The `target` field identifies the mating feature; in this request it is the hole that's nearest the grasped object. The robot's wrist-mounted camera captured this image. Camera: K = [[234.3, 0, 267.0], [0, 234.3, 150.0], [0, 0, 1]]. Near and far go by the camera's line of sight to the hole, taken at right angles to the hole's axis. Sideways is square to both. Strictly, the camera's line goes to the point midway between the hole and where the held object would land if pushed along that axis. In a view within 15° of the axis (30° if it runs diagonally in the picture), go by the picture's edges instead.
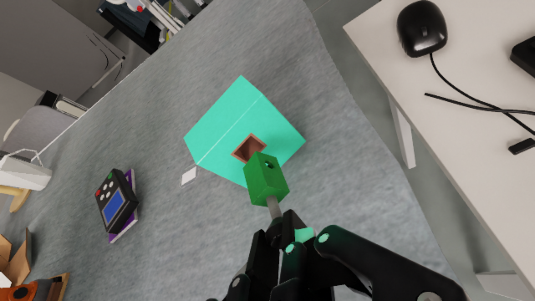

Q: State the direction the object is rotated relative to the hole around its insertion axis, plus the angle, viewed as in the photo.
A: counterclockwise, 19.9°
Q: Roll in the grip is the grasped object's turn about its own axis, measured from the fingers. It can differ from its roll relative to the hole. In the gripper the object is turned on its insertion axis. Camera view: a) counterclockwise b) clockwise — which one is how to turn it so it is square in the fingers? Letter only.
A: b
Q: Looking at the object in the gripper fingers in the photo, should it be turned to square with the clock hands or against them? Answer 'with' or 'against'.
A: with
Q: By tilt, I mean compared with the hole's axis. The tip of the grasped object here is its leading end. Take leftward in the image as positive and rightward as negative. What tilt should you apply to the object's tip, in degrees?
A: 14.7°
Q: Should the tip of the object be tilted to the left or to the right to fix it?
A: The tip should be tilted to the left.
